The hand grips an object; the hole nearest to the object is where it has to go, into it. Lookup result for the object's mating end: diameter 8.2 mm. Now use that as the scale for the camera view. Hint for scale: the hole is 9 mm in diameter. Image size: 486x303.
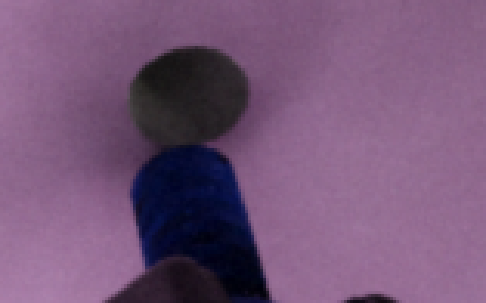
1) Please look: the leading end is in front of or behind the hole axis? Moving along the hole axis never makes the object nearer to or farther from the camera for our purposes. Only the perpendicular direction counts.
behind
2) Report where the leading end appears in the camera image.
(182, 184)
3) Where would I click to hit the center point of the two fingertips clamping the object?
(241, 297)
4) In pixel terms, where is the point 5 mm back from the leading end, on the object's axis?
(192, 225)
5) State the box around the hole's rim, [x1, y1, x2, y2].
[130, 49, 247, 146]
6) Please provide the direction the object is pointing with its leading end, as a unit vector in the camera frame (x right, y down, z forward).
[-0.16, -0.53, 0.83]
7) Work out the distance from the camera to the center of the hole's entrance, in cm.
14.2 cm
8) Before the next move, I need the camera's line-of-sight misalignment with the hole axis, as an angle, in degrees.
36.4
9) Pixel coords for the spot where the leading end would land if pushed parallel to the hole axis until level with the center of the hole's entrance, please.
(176, 157)
